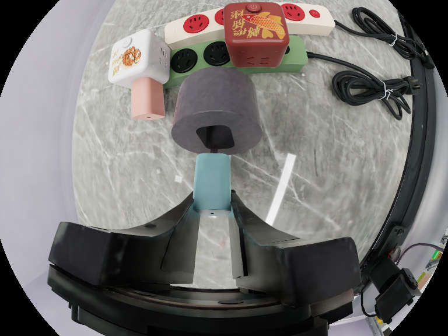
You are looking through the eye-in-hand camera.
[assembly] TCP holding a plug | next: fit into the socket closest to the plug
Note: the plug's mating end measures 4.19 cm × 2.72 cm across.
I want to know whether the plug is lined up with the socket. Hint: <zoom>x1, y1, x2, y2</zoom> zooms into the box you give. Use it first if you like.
<zoom>150, 110, 290, 250</zoom>
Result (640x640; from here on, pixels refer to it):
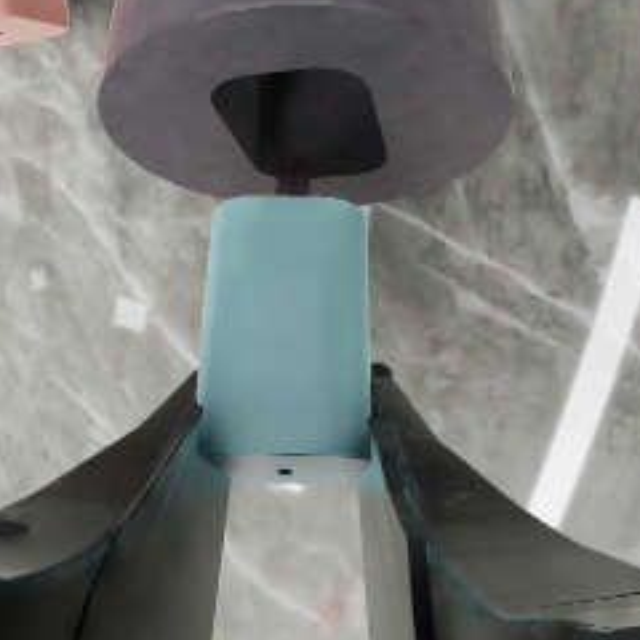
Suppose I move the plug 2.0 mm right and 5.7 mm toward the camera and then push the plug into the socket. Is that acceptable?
No. Swing the plug's tail end 5° away from the camera, pivoting on its leading end. Twist it 13° counterclockwise, as seen from its tail end. Then make that move, and push it straight in.
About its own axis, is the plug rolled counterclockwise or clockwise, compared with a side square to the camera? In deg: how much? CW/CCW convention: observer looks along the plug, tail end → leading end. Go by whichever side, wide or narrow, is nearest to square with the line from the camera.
counterclockwise, 2°
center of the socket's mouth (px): (305, 131)
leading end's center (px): (294, 173)
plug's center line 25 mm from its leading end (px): (289, 290)
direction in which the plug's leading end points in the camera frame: [0.01, -0.92, 0.39]
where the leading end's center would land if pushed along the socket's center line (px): (295, 144)
